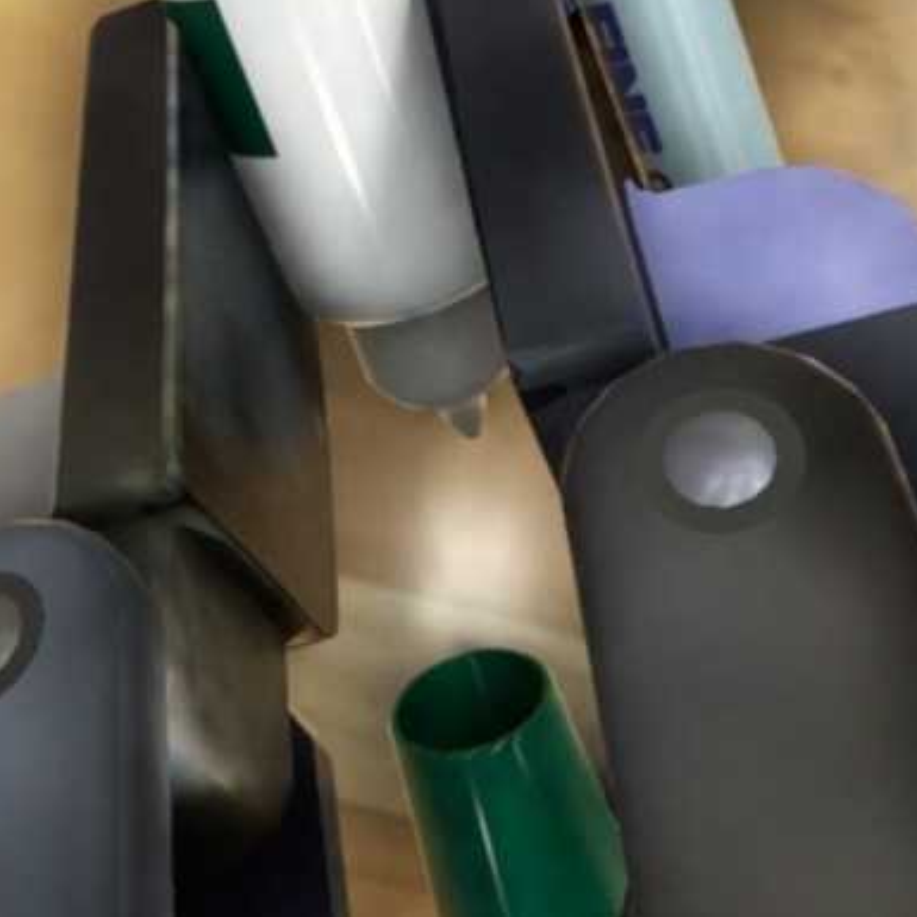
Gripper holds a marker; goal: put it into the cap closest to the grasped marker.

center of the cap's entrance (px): (469,699)
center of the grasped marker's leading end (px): (473,434)
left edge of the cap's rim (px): (395,723)
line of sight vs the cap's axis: 56°
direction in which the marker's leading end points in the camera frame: [0.30, 0.82, 0.48]
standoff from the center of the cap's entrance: 29.0 mm
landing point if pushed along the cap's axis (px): (567,744)
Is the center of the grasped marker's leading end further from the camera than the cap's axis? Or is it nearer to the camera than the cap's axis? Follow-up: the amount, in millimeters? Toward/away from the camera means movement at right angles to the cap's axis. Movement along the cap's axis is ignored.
nearer, 10.1 mm
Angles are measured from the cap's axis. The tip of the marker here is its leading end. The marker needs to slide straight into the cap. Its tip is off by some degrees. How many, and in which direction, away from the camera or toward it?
12 degrees, away from the camera.
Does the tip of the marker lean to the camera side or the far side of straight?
It leans to the far side, by 12°.
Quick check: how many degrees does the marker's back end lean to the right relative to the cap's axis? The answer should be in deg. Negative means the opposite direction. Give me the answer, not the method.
-2
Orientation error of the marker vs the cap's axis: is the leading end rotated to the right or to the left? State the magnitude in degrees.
right, 2°
